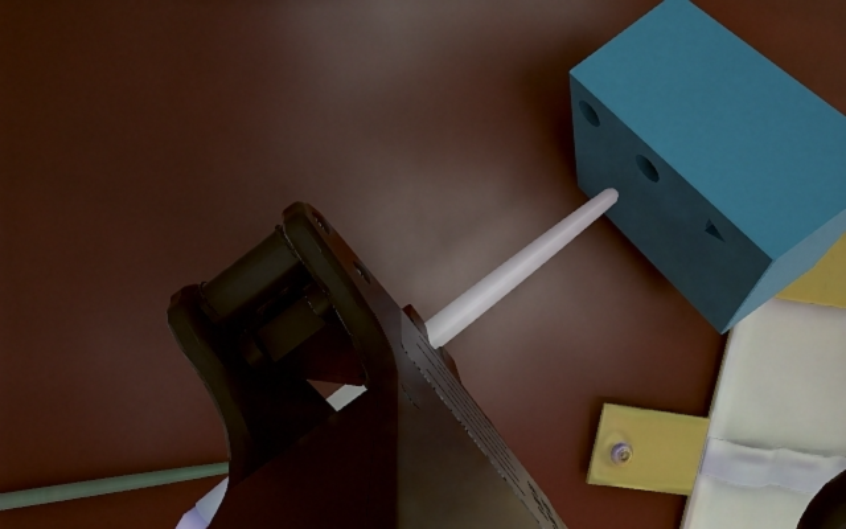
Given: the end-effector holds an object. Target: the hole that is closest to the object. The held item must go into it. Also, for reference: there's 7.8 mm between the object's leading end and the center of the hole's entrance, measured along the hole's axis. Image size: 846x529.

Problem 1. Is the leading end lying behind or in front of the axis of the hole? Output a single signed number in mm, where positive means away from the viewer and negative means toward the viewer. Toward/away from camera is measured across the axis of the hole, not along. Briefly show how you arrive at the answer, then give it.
Leading end at [615, 192], hole at [647, 168]
Gap along the axis ≈ 7.8 mm
Pushed straight in, it lands at [638, 175]
Its miss has a component of 11.2 px away from the viewer
Scale that way ≈ 1.4 px/mm
Offset = 11.2 / 1.4 = 8.0 mm
Answer: +8.0
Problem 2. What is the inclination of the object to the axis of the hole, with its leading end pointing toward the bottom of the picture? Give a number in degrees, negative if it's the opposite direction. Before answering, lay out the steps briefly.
Leading end at [615, 192]
50 mm back along its center line: [471, 304]
If it were straight, that would be at [468, 300]
The difference has a component of 5.1 px toward the bottom of the picture
At about 3.72 px/mm, that's 5.1 / 3.72 = 1.4 mm
Its rear end leans asin(1.4 / 50) = 2° that way, so its leading end points toward the top of the picture
Answer: -2
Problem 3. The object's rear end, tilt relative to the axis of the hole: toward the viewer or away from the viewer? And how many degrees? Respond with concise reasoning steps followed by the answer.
If it were straight, the object would be seen about 72° from end-on
It's seen about 68° from end-on
Its rear end leans 72 - 68 = 4° toward the viewer, so its leading end points away from the viewer
Answer: 4° toward
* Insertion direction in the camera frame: [0.80, -0.59, -0.01]
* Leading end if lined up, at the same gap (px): [622, 186]
